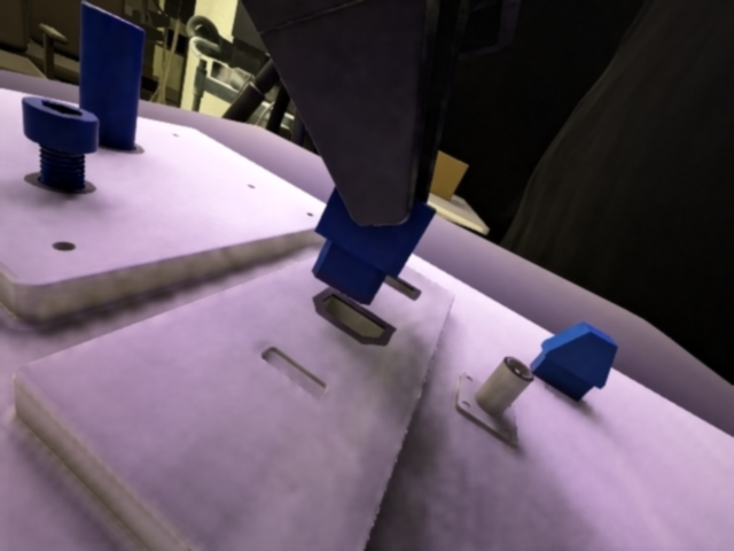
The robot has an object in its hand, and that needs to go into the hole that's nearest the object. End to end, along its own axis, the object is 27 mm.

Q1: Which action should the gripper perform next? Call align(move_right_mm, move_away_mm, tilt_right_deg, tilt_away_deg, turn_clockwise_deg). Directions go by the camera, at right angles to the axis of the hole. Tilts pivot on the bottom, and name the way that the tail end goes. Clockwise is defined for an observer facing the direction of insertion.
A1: align(5.9, 3.9, -3, -4, 0)
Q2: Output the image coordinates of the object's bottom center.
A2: [342, 285]
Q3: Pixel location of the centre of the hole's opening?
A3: [352, 316]
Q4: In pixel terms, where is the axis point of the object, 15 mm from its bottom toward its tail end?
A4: [370, 233]
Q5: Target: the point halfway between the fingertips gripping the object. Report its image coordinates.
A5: [389, 225]
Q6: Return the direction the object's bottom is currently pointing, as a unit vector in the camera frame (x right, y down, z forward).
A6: [-0.46, 0.83, 0.33]
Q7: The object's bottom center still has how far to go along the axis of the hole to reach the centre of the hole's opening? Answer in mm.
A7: 9.2 mm
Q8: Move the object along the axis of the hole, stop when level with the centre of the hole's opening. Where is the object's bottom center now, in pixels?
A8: [329, 314]
